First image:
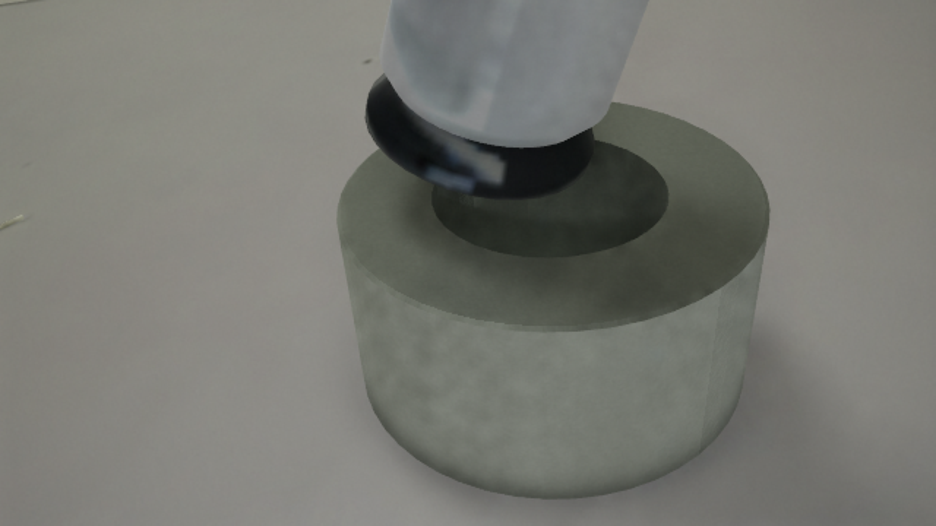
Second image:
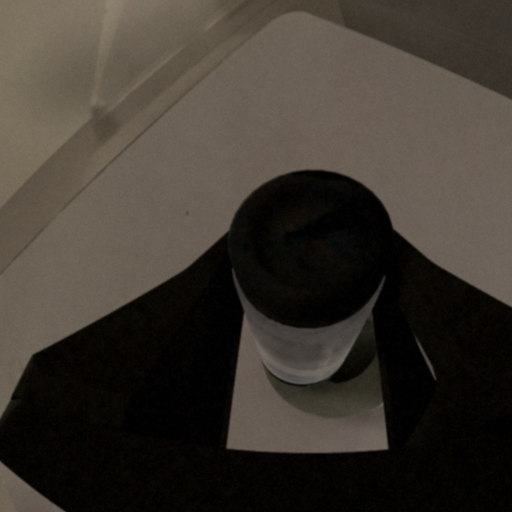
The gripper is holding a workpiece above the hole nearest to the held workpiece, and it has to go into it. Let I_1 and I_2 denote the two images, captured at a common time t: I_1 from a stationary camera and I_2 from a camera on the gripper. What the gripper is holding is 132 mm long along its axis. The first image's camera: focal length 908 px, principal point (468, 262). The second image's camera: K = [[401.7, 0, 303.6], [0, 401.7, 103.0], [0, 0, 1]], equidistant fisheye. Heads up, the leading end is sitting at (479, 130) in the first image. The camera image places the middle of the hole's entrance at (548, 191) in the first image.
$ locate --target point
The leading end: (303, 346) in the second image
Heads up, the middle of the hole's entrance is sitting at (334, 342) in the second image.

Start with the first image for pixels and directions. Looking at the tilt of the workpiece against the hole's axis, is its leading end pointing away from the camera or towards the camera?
Away

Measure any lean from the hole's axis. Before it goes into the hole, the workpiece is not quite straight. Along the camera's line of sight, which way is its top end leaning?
Toward the camera

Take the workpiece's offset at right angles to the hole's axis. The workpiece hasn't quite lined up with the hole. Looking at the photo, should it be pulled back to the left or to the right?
It should be pulled back to the right.

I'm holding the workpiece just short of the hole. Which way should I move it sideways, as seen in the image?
Right.

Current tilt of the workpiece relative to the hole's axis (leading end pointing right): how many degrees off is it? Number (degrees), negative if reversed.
-15

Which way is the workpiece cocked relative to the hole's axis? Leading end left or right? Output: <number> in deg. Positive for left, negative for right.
15

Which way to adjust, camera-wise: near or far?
Near.

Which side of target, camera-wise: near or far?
Far.
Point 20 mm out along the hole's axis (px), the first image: (547, 97)
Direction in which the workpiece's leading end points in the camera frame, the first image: [-0.20, 0.74, 0.64]
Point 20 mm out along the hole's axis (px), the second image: (325, 338)
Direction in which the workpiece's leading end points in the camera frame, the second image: [0.02, 0.71, 0.71]
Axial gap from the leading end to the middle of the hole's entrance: 12 mm
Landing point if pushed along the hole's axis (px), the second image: (309, 348)
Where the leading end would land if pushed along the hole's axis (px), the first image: (482, 182)
